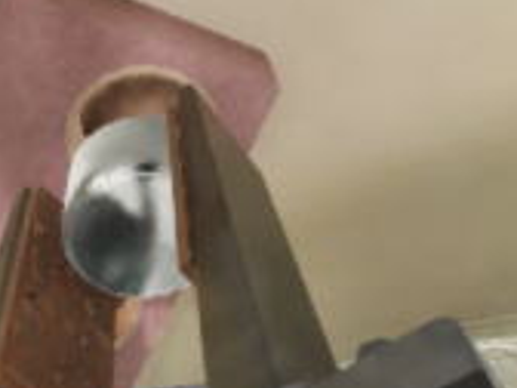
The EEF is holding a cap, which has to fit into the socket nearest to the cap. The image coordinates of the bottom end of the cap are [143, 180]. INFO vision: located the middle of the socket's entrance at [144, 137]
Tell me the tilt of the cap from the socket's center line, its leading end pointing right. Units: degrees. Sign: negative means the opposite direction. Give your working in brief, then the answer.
Leading end at [143, 180]
20 mm back along its center line: [144, 240]
If it were straight, that would be at [143, 234]
The difference has a component of 1.5 px right
At about 5.56 px/mm, that's 1.5 / 5.56 = 0.3 mm
Its rear end leans asin(0.3 / 20) = 1° that way, so its leading end points left
Answer: -1
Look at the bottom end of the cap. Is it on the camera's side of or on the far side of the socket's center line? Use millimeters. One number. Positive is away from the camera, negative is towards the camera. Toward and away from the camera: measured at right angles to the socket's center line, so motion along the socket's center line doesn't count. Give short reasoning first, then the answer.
Leading end at [143, 180], socket at [144, 137]
Gap along the axis ≈ 15.7 mm
Pushed straight in, it lands at [143, 146]
Its miss has a component of 9.0 px away from the camera
Scale that way ≈ 4.0 px/mm
Offset = 9.0 / 4.0 = 2.2 mm
Answer: 2.2
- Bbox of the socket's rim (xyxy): [74, 73, 213, 197]
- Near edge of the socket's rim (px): [145, 73]
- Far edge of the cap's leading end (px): [143, 239]
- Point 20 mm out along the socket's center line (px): [144, 181]
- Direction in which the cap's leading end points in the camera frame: [-0.12, -0.43, 0.89]
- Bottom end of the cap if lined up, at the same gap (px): [144, 170]
